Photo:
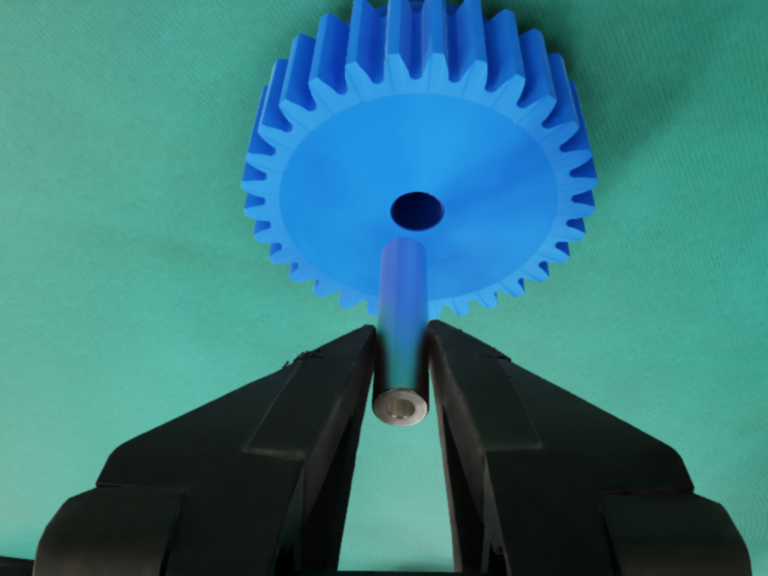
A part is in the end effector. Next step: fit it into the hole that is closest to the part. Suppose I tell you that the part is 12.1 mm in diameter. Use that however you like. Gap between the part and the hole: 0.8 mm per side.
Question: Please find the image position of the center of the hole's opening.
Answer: x=417, y=212

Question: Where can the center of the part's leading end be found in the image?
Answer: x=404, y=254

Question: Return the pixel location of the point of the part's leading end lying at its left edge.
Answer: x=381, y=254

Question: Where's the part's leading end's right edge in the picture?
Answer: x=427, y=255

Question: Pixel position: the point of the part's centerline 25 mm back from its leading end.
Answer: x=402, y=317

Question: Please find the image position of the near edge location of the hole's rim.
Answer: x=417, y=193

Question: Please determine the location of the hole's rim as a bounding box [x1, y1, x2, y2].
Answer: [392, 193, 442, 230]

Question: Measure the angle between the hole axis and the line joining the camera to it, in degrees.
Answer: 43

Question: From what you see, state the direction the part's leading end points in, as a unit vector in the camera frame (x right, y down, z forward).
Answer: [0.04, -0.64, 0.77]

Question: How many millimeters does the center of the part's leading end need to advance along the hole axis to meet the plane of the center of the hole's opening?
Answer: 14.8 mm

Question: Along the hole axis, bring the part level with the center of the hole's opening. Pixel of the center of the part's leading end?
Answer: x=405, y=216

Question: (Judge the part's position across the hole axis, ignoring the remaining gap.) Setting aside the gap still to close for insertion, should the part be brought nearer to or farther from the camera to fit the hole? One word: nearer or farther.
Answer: nearer

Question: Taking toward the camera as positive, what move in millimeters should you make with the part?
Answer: 1.7 mm

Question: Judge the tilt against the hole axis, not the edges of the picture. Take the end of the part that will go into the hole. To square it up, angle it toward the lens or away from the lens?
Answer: Toward the lens

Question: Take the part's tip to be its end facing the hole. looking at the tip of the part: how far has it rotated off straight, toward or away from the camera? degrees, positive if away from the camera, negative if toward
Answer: +9°

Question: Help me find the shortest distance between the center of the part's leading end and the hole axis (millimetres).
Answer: 3.8
